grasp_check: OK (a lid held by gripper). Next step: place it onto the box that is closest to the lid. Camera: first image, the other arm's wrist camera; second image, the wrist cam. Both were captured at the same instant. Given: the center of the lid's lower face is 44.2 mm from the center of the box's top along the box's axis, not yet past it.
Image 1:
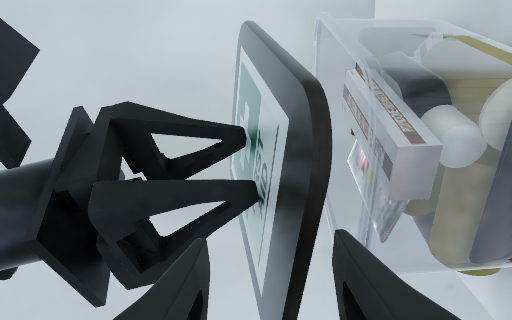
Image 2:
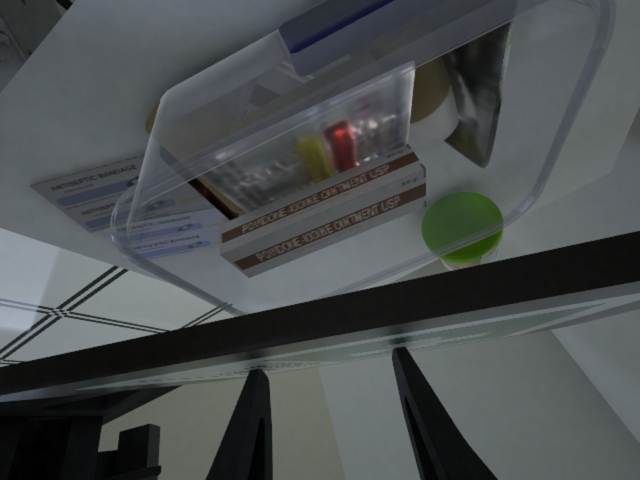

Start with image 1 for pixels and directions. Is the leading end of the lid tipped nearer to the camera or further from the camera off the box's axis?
further
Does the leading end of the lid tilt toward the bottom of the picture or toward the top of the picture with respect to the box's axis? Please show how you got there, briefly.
Leading end at [261, 154]
10 mm back along its center line: [245, 154]
If it were straight, that would be at [244, 155]
The difference has a component of 0.8 px toward the top of the picture
At about 1.68 px/mm, that's 0.8 / 1.68 = 0.5 mm
Its rear end leans asin(0.5 / 10) = 3° that way, so its leading end points toward the bottom of the picture
Final answer: down
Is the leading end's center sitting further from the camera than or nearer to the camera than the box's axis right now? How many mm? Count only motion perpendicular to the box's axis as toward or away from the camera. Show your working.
Image 1: leading end at [261, 154], box at [328, 129]
Image 2: leading end at [337, 340], box at [367, 224]
Let g be the gap along the axis, d the offset away from image 1's camera, and s the offset downward in image 1
s ≈ 14.2 mm
In image 1 it looks 39.4 mm out along the axis: 0.99 g + 0.16 d = 39.4
In image 2 it looks -28.9 mm across the axis (right is positive): 0.91 d - 0.41 s = -28.9
Solving: g = 43.9 mm, d = -25.4 mm
Final answer: nearer, 25.4 mm
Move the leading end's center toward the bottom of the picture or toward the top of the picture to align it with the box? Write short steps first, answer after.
Leading end at [261, 154], box at [328, 129]
Gap along the axis ≈ 44.2 mm
Pushed straight on, it lands at [335, 152]
Its miss has a component of 22.6 px toward the bottom of the picture
Scale that way ≈ 1.59 px/mm
Offset = 22.6 / 1.59 = 14.2 mm
Final answer: up
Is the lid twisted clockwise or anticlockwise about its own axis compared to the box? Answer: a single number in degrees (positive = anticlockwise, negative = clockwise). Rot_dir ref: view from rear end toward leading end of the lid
1
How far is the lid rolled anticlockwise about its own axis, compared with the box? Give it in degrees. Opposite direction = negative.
1
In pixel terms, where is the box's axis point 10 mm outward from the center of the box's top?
[313, 130]
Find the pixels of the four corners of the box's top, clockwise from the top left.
[314, 6], [379, 76], [349, 312], [309, 149]
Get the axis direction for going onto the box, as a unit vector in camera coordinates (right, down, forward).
[1.00, -0.03, -0.03]
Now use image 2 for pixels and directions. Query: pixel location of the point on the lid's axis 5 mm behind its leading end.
[339, 354]
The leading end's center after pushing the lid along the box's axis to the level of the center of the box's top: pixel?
[309, 248]
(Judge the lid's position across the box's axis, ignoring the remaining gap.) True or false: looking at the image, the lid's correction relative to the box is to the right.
True
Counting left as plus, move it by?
-29.0 mm
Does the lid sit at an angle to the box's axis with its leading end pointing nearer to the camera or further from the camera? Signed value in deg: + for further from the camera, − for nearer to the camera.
-9
